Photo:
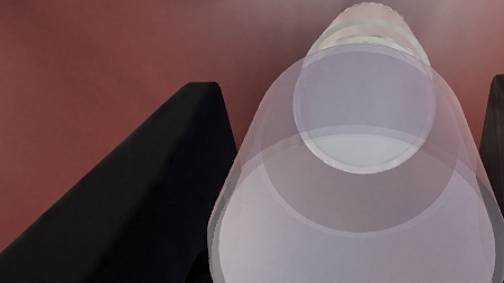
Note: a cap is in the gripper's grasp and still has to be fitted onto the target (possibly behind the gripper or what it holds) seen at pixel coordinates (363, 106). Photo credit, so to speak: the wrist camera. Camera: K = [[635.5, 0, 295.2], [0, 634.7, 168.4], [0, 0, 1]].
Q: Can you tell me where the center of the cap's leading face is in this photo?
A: (358, 147)
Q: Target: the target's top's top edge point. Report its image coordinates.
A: (366, 33)
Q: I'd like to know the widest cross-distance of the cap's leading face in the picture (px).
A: 215 px
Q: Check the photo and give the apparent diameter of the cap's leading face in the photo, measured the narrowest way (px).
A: 196 px
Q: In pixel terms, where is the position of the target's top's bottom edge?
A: (361, 175)
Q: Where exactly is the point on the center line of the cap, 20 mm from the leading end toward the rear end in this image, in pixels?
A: (354, 238)
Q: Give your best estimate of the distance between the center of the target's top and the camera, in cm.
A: 10.1 cm
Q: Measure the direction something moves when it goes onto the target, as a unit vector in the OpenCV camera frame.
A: [0.12, -0.29, 0.95]
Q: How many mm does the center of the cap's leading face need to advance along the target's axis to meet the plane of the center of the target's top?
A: Unclear when looking along the axis: roughly 17 to 28 mm. A side view would help.
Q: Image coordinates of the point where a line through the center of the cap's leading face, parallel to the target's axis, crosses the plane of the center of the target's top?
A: (362, 104)
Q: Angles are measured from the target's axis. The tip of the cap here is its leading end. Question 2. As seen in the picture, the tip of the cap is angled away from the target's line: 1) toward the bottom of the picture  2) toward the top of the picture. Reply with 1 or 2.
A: 2
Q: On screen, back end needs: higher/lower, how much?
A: Higher, 9°
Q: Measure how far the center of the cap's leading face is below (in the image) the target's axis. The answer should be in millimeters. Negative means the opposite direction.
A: -0.3
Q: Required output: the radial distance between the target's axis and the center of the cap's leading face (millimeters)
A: 0.4 mm
